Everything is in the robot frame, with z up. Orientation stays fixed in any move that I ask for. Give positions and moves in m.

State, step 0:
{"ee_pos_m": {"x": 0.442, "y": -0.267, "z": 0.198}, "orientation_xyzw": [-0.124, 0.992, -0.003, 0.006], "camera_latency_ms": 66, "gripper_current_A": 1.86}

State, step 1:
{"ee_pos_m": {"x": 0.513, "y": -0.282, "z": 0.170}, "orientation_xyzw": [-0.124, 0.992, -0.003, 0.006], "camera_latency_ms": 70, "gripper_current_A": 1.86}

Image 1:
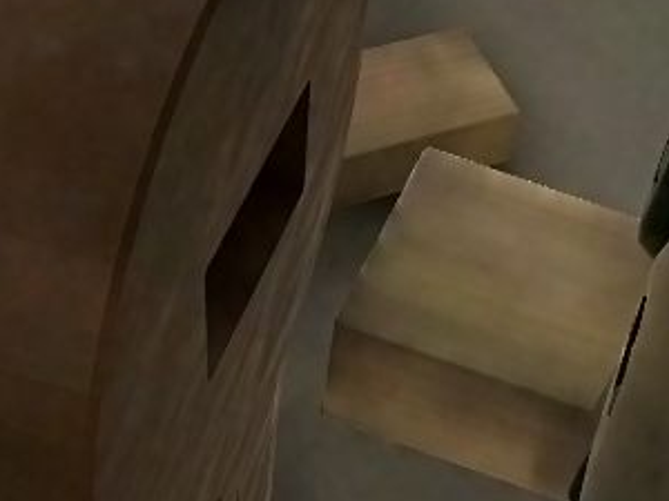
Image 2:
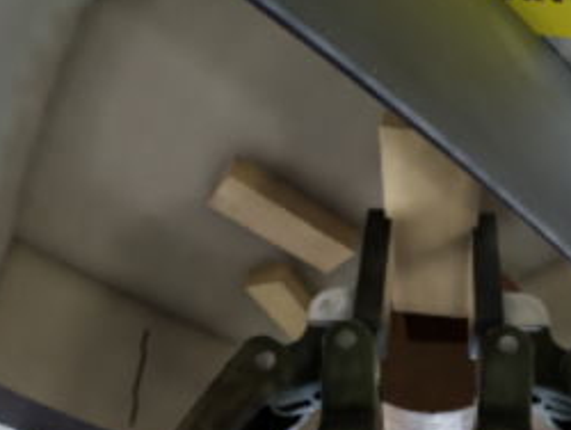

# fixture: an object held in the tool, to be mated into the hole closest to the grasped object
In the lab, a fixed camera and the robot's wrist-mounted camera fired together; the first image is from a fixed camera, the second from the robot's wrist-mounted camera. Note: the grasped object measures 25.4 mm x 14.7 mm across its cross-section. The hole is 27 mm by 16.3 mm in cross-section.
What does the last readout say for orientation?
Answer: [-0.124, 0.992, -0.003, 0.006]
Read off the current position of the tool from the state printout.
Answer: {"x": 0.513, "y": -0.282, "z": 0.170}
